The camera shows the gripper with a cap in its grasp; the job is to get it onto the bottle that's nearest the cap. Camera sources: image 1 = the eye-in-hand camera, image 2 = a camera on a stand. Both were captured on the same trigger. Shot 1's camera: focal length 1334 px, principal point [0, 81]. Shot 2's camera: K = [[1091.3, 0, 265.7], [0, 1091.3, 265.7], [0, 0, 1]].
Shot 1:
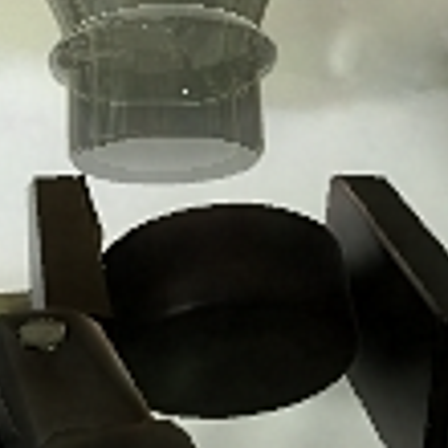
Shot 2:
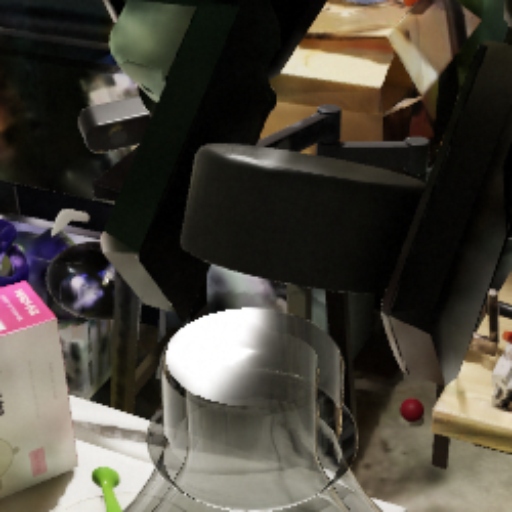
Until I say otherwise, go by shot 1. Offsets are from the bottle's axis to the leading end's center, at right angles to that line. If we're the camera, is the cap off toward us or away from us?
toward us
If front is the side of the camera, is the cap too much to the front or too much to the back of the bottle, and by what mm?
Too much to the front, 0.9 mm.
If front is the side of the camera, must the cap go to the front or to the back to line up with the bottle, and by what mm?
To the back, 0.9 mm.
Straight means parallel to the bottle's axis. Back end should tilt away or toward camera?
away
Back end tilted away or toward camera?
toward
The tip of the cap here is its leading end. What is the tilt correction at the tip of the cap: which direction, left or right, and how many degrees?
Right, 5°
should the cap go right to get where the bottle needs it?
no
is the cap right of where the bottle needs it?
yes
